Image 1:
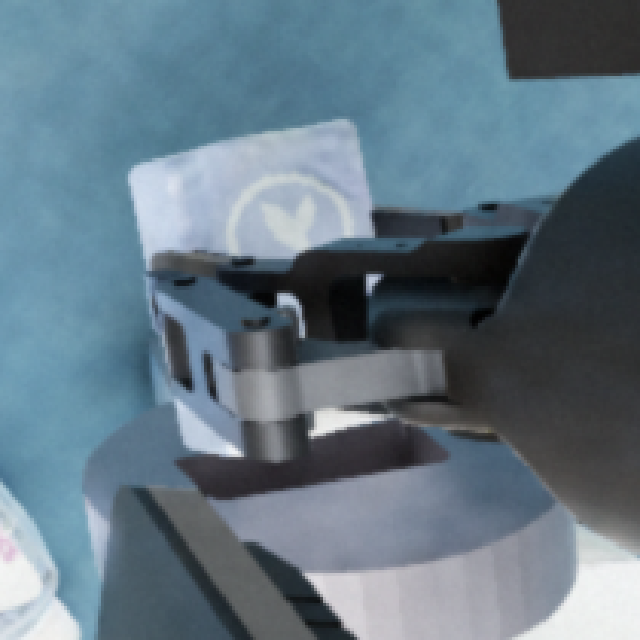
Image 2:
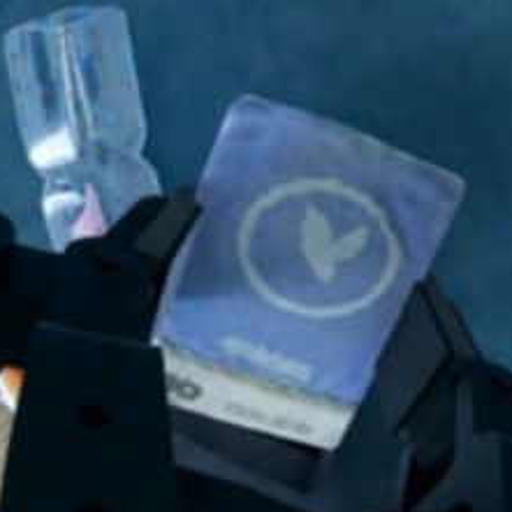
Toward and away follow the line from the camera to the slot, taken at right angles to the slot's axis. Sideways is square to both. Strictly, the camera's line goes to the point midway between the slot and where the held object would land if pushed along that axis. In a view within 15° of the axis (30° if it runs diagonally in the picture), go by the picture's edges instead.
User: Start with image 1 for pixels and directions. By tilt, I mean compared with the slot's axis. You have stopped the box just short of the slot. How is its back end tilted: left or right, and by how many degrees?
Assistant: Left, 5.5°
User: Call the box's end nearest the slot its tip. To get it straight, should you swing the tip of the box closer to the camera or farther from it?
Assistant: farther
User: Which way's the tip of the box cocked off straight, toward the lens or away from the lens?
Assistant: Toward
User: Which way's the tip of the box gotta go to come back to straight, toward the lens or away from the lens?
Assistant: Away
